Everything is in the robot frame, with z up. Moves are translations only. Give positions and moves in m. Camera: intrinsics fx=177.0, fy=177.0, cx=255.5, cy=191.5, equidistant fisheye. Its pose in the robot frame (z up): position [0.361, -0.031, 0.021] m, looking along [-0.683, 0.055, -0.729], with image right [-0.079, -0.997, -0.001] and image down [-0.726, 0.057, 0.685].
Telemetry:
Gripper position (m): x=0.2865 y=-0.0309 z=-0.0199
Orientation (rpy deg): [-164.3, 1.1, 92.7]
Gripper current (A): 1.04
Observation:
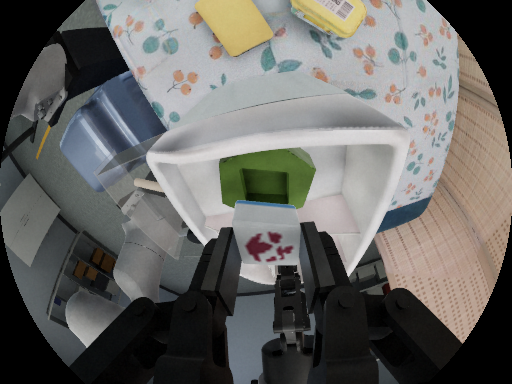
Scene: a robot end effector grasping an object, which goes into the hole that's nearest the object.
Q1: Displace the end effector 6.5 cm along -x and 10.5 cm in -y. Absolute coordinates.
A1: x=0.2215 y=-0.1359 z=-0.0199

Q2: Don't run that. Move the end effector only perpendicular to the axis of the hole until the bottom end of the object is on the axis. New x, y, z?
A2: x=0.2833 y=-0.0310 z=-0.0199
